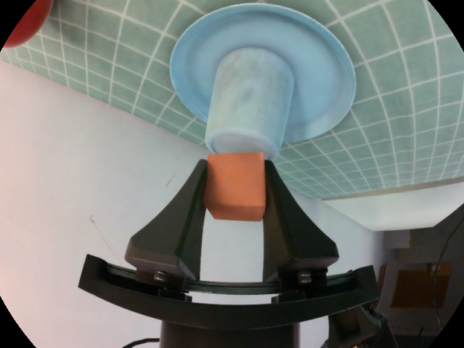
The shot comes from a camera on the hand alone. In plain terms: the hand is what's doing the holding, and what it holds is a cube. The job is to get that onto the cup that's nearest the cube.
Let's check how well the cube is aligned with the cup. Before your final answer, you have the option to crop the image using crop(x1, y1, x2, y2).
crop(180, 80, 350, 250)
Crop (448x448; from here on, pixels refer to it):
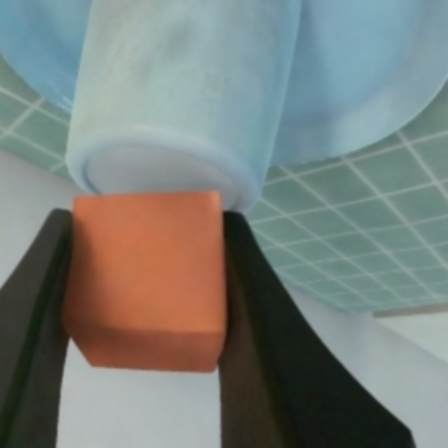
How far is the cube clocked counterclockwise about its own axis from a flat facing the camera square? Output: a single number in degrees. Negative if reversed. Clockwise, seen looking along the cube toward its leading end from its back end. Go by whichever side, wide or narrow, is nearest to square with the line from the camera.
5.5
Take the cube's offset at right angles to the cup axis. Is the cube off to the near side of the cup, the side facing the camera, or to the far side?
near
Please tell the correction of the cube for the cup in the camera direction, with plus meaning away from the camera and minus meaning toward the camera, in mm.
+3.9 mm
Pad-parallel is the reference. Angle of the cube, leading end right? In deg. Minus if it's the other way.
0.2
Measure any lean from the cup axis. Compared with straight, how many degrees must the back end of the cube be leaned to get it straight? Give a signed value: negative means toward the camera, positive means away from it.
+10.0°
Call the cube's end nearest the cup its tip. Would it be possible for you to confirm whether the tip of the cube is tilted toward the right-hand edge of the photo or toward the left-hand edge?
It is tilted toward the left-hand edge.
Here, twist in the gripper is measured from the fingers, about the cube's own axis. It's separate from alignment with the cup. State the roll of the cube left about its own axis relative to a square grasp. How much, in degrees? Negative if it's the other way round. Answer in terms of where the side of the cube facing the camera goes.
7.6
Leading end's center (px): (151,230)
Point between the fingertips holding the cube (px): (146,238)
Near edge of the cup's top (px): (171,134)
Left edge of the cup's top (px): (65,167)
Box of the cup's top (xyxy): [65, 130, 258, 225]
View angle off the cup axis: 63.9°
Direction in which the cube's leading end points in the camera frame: [0.04, -0.88, 0.47]
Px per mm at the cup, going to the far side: 1.5
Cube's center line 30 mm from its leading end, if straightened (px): (128,341)
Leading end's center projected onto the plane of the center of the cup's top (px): (161,180)
